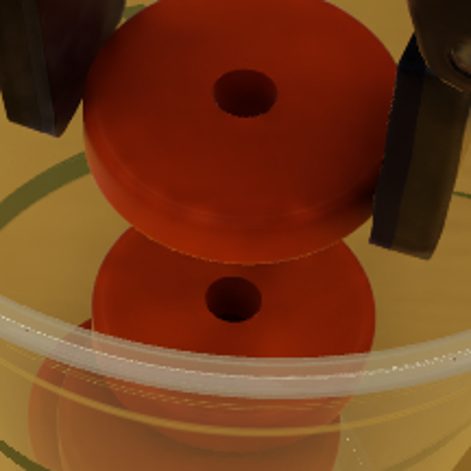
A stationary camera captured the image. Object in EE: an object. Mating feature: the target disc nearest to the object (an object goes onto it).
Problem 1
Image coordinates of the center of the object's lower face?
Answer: (240, 142)
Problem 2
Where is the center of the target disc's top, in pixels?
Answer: (233, 298)
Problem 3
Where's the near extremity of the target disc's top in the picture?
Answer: (221, 419)
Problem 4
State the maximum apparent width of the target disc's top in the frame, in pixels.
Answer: 284
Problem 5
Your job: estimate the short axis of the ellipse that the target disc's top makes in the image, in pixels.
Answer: 229
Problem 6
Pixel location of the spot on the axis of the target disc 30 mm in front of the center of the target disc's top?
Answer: (249, 154)
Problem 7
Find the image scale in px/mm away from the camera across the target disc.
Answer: 6.1
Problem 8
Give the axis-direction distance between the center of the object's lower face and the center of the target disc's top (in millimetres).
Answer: 28
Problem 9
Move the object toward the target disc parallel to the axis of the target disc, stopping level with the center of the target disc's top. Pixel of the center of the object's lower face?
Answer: (227, 278)
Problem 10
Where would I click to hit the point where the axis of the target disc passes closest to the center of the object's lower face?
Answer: (248, 163)
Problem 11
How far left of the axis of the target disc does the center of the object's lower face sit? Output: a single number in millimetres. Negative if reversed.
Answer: 1
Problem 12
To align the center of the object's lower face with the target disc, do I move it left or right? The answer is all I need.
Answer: right
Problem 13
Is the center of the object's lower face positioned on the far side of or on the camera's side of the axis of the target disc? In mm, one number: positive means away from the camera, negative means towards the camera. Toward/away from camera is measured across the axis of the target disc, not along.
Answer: 3
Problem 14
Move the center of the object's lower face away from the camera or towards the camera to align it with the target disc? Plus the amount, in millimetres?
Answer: 3 mm towards
